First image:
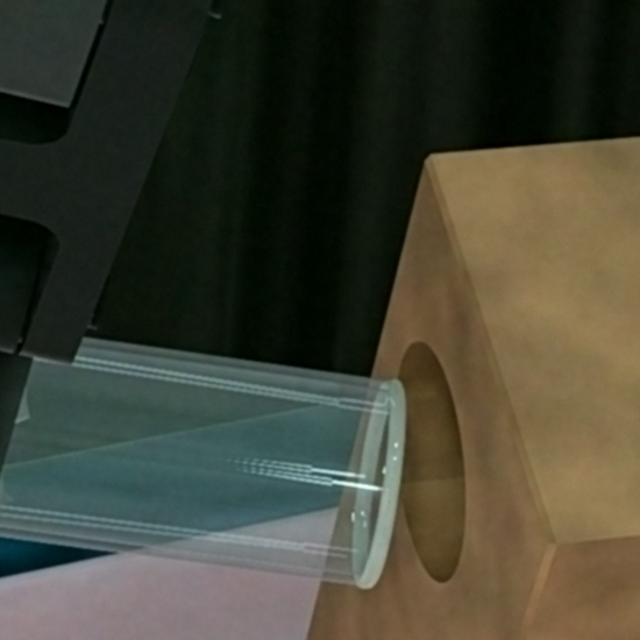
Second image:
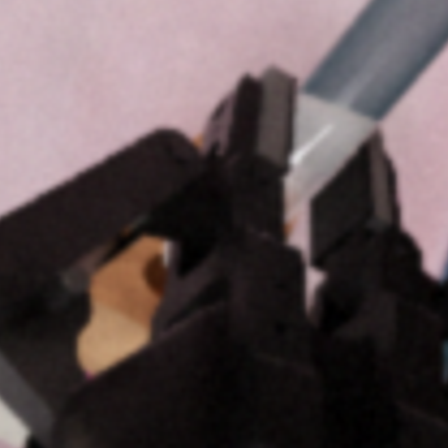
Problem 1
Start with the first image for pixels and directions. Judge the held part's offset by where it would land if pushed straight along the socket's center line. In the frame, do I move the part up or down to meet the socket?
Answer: up
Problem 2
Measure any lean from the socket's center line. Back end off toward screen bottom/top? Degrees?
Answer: Toward screen top, 14°
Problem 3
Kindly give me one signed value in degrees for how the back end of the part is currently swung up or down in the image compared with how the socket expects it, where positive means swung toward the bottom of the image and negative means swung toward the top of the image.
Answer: -14°
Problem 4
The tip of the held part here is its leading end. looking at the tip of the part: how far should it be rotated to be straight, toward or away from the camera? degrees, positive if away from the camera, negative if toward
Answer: +8°
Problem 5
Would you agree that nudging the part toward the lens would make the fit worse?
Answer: No
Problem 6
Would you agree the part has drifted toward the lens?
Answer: No
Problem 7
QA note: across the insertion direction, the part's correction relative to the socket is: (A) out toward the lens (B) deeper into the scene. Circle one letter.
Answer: A
